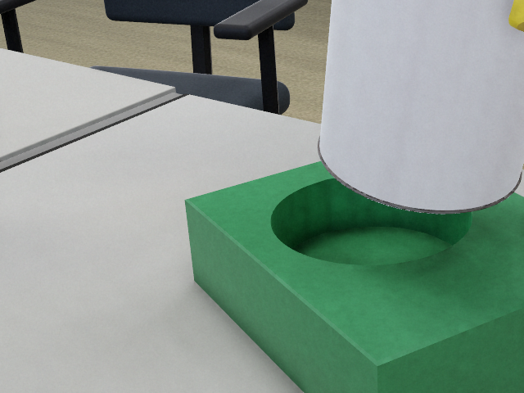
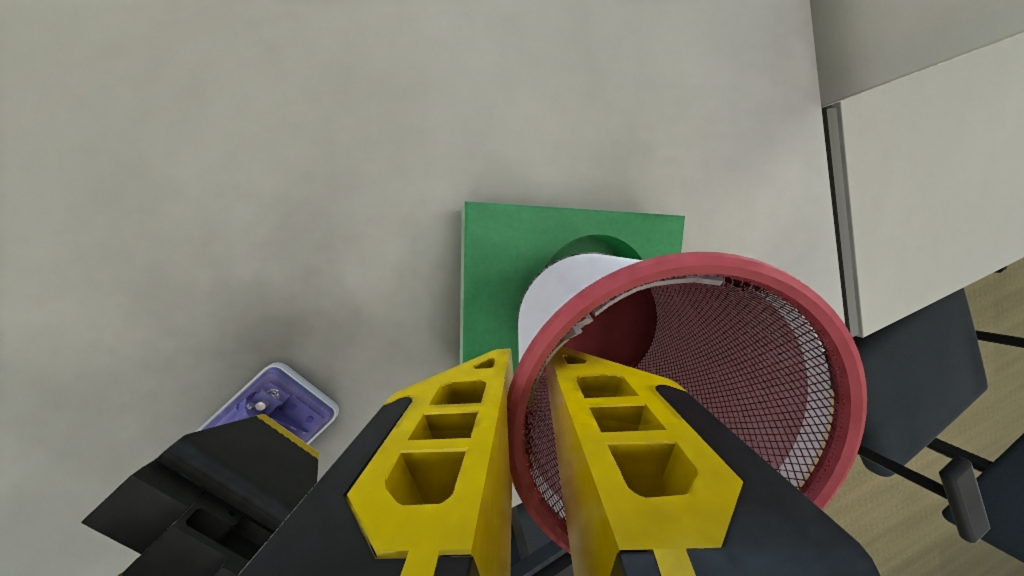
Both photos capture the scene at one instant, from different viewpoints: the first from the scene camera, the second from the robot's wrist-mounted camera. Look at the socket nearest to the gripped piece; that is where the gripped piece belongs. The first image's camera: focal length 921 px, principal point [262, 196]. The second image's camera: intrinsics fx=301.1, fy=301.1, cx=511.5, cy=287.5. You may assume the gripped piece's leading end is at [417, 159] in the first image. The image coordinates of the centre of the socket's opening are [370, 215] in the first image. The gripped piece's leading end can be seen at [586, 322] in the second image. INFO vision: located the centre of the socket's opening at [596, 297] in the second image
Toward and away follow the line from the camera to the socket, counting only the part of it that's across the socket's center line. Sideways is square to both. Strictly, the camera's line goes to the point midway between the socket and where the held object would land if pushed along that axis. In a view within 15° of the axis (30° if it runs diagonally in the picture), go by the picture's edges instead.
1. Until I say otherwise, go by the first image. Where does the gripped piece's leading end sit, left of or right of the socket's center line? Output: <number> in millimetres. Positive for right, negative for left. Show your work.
Leading end at [417, 159], socket at [370, 215]
Gap along the axis ≈ 30.5 mm
Pushed straight in, it lands at [417, 227]
Its miss has a component of 47.6 px right
Scale that way ≈ 2.43 px/mm
Offset = 47.6 / 2.43 = 19.6 mm
Final answer: 19.6
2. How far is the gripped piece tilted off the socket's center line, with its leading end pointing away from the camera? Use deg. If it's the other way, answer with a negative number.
7
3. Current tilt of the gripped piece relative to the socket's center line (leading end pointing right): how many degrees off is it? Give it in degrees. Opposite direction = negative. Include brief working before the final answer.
Leading end at [417, 159]
50 mm back along its center line: [439, 42]
If it were straight, that would be at [418, 35]
The difference has a component of 21.3 px right
At about 2.76 px/mm, that's 21.3 / 2.76 = 7.7 mm
Its rear end leans asin(7.7 / 50) = 9° that way, so its leading end points left
Final answer: -9
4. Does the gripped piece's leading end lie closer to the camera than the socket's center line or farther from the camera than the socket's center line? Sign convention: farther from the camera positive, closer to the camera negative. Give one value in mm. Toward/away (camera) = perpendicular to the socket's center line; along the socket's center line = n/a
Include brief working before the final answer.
The first image: leading end at [417, 159], socket at [370, 215]
The second image: leading end at [586, 322], socket at [596, 297]
Let g be the gap along the axis, d the offset away from the first image's camera, and s the offset to the right in the first image
s ≈ 19.6 mm
In the first image it looks 21.7 mm out along the axis: 0.89 g + 0.45 d - 0.01 s = 21.7
In the second image it looks -0.2 mm out along the axis: 0.49 g + 0.83 d - 0.27 s = -0.2
Solving: g = 30.6 mm, d = -12.0 mm
Final answer: -12.0
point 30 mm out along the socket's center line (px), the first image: [368, 149]
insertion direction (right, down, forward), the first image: [0.07, 0.90, 0.43]
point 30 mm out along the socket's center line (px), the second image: [620, 306]
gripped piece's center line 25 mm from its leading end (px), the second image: [599, 337]
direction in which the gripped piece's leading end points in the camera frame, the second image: [-0.01, -0.18, 0.98]
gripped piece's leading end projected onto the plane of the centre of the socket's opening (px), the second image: [566, 311]
